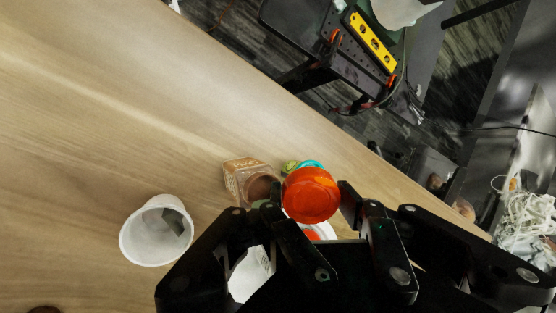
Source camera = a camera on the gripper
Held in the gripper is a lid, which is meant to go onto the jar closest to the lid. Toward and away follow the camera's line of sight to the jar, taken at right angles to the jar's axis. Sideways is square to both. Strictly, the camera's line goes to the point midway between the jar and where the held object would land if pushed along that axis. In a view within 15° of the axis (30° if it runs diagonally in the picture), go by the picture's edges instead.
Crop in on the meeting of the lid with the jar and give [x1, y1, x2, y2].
[220, 110, 390, 280]
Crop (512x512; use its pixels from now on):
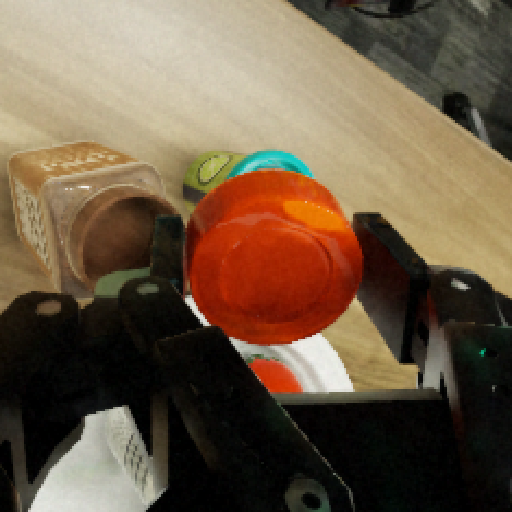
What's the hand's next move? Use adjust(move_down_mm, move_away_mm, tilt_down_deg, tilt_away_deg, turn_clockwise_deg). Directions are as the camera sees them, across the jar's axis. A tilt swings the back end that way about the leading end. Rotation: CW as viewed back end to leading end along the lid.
adjust(20.9, -12.3, -25, 10, 0)
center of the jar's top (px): (134, 249)
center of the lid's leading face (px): (265, 243)
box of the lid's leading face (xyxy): [184, 168, 348, 310]
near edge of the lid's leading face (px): (203, 197)
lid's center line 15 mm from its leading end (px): (276, 276)
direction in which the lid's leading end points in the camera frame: [-0.04, -0.38, 0.92]
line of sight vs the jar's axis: 26 degrees
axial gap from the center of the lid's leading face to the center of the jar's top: 41.6 mm
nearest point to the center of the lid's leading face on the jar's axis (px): (192, 293)
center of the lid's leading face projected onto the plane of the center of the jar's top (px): (196, 210)
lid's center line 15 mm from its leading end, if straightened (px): (299, 259)
